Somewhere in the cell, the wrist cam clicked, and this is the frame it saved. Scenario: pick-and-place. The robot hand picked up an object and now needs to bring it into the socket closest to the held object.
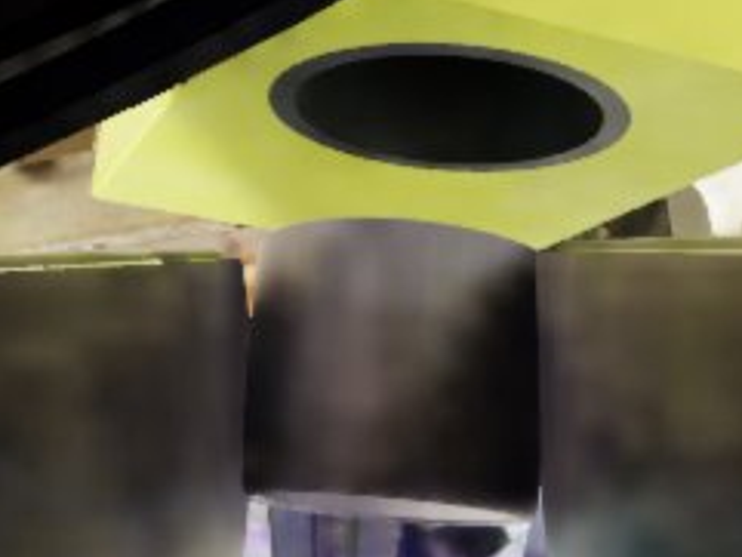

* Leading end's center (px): (405, 259)
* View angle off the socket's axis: 70 deg
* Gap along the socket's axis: 8 mm
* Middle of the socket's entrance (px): (448, 115)
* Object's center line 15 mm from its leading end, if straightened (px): (386, 510)
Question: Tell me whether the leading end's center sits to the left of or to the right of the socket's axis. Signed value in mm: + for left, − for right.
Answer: 2
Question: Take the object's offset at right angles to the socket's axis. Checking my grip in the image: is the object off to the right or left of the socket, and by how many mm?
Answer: Left, 2 mm
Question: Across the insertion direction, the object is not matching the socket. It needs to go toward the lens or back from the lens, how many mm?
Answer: Toward the lens, 3 mm.
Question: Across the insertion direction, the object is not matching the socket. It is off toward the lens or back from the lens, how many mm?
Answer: Back from the lens, 3 mm.
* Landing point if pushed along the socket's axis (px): (415, 131)
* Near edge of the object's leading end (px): (406, 217)
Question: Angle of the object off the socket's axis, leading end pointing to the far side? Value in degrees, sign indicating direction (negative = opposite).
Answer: 1
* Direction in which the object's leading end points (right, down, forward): [0.09, -0.94, 0.32]
